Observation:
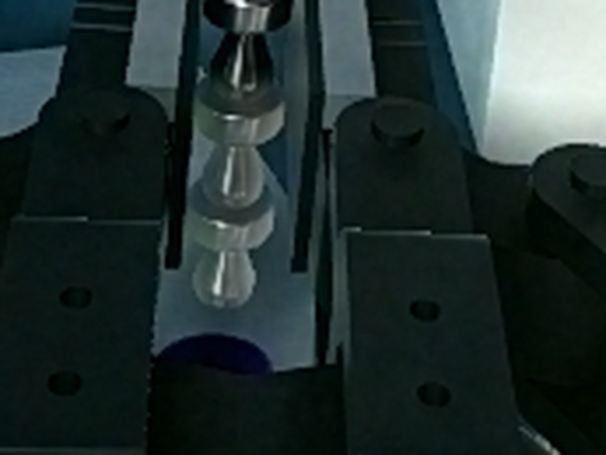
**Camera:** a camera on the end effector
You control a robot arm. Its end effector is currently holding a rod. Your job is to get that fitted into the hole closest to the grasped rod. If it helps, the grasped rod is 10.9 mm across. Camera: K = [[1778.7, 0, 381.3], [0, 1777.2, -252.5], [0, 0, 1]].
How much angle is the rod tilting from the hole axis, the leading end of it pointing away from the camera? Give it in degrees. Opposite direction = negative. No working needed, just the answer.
8
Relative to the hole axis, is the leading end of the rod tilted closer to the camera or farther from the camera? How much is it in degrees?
farther, 8°
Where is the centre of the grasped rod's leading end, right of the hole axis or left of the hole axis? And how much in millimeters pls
right, 0.6 mm
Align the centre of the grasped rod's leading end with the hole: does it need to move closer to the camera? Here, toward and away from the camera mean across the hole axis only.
yes
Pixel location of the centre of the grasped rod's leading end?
(222, 294)
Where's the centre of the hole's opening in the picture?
(212, 369)
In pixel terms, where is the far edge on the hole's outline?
(215, 336)
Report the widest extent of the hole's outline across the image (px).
110 px
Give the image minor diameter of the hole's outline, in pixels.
68 px
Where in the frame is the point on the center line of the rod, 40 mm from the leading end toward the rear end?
(245, 29)
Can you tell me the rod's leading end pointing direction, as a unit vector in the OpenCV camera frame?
[-0.10, 0.91, 0.40]
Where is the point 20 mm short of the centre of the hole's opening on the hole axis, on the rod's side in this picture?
(221, 229)
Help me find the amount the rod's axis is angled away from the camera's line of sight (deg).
49°
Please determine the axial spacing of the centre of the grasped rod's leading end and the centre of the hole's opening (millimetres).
8.4 mm
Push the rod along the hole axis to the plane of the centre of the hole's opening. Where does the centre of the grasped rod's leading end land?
(219, 351)
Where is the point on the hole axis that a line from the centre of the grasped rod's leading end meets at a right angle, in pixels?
(216, 311)
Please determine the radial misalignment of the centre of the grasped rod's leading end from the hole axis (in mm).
3.7 mm
